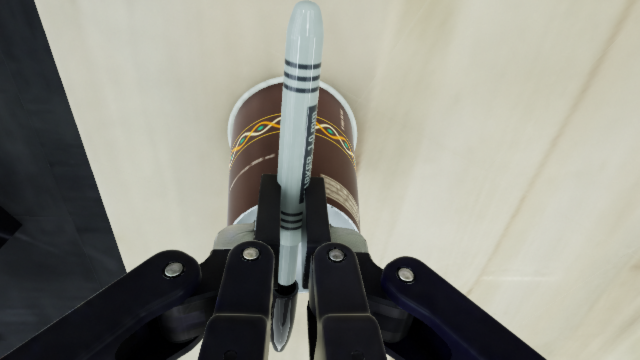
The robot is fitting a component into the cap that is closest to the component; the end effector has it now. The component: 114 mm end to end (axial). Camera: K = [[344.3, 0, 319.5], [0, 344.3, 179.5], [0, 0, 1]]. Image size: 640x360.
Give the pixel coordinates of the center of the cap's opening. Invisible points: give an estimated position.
(285, 286)
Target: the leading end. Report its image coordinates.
(285, 277)
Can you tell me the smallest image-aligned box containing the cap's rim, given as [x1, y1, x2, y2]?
[273, 277, 296, 295]
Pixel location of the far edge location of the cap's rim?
(285, 277)
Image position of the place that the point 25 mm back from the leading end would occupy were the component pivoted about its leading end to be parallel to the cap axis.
(289, 237)
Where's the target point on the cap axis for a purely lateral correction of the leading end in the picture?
(285, 280)
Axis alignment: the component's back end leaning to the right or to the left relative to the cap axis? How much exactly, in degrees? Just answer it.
1° left
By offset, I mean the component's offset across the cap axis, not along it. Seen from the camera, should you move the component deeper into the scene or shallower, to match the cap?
Shallower
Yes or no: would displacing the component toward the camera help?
Yes
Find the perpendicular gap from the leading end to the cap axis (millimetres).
2
